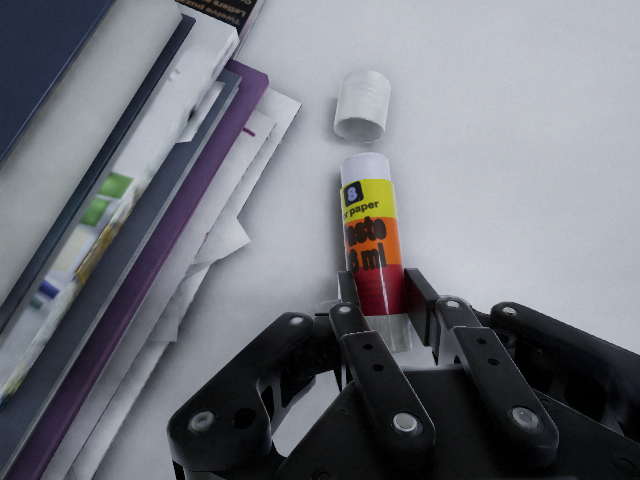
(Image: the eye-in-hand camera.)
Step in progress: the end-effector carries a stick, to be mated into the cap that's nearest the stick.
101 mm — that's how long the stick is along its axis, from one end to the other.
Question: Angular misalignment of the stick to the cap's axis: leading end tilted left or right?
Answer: left
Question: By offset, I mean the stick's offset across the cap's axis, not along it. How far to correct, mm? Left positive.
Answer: 5.6 mm
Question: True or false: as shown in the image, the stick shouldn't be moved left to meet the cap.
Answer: False
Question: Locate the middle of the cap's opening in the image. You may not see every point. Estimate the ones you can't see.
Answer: (358, 131)
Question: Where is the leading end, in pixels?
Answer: (364, 161)
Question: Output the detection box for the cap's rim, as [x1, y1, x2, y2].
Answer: [335, 118, 382, 142]
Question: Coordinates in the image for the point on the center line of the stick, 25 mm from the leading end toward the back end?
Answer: (368, 204)
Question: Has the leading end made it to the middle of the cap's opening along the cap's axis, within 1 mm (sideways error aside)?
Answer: no
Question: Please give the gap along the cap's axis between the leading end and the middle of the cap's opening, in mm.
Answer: 18.0
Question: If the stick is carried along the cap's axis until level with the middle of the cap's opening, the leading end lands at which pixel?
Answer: (368, 132)
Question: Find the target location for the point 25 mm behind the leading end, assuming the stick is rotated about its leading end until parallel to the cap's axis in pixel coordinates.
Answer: (357, 204)
